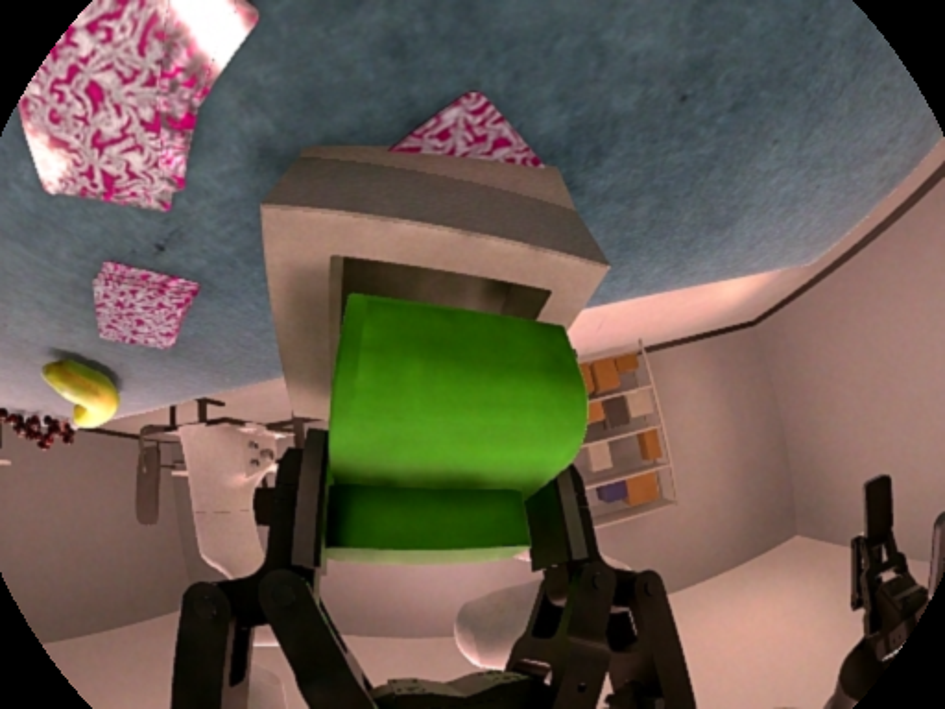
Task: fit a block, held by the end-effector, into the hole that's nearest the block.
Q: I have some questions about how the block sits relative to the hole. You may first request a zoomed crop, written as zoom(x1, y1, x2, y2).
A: zoom(120, 169, 660, 709)
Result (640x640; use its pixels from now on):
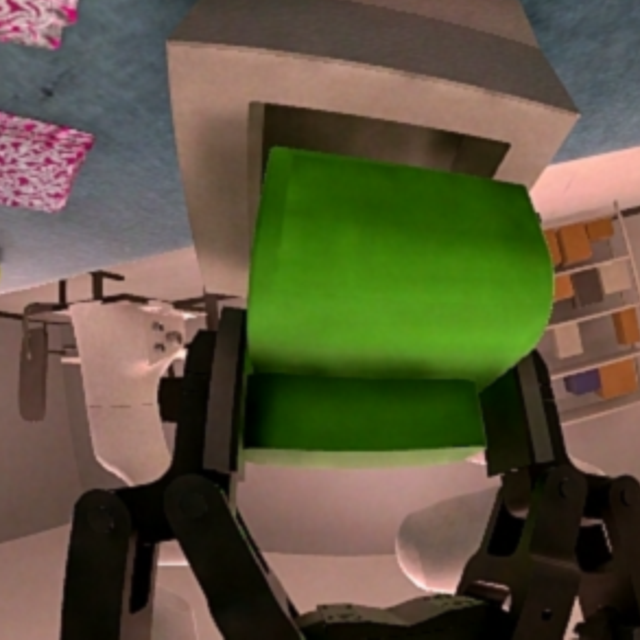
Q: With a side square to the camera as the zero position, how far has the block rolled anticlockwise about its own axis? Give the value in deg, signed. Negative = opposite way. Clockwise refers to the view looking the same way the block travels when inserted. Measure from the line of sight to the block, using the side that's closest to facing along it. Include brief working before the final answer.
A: Across its leading end, its midline runs from [266, 236] to [478, 258]
Square to the camera, that would run from [269, 254] to [485, 242]
So it's rolled about 15° clockwise
Final answer: -15
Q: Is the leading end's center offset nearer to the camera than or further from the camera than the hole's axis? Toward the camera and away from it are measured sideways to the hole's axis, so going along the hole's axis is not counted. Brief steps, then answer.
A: Leading end at [377, 248], hole at [360, 212]
Gap along the axis ≈ 10.1 mm
Pushed straight in, it lands at [376, 220]
Its miss has a component of 8.4 px further from the camera
Scale that way ≈ 2.24 px/mm
Offset = 8.4 / 2.24 = 3.8 mm
Final answer: further
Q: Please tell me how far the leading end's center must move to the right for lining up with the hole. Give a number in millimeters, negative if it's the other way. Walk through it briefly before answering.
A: Leading end at [377, 248], hole at [360, 212]
Gap along the axis ≈ 10.1 mm
Pushed straight in, it lands at [376, 220]
Its miss has a component of 15.4 px to the right
Scale that way ≈ 3.5 px/mm
Offset = 15.4 / 3.5 = 4.4 mm
Final answer: -4.4
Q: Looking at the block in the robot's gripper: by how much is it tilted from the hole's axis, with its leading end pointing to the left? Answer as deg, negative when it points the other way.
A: 0
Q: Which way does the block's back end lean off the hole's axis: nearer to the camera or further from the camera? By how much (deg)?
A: nearer, 2°
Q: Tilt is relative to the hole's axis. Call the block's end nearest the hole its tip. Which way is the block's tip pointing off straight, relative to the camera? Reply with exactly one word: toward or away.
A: away
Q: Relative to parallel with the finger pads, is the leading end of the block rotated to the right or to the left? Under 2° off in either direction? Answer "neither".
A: neither
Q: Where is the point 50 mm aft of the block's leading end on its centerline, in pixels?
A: [390, 432]
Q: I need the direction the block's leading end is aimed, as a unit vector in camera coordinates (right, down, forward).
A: [-0.10, -0.75, 0.65]
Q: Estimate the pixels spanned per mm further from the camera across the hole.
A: 2.3
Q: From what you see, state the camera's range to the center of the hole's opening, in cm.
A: 12.0 cm
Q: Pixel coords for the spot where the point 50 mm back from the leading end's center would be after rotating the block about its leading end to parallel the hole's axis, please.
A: [388, 434]
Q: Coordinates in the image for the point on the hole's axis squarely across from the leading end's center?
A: [361, 241]
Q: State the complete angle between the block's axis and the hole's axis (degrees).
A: 2°
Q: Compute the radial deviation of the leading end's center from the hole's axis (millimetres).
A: 5.8 mm
